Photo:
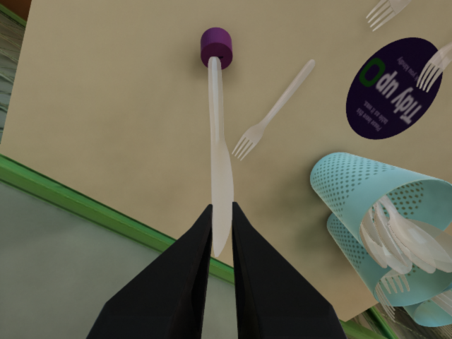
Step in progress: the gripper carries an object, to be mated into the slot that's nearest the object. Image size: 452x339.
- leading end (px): (214, 56)
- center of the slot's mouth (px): (216, 57)
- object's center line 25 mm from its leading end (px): (215, 77)
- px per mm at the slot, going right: 1.0
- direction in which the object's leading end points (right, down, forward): [-0.06, -0.95, 0.30]
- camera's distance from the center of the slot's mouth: 19.1 cm
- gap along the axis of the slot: 4.7 mm
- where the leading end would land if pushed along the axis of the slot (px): (213, 52)
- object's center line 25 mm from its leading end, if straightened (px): (215, 79)

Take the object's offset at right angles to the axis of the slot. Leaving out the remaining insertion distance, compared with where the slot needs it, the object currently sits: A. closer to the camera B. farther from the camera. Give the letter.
A

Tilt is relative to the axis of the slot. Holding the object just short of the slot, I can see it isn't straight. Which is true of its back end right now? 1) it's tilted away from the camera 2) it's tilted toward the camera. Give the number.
2
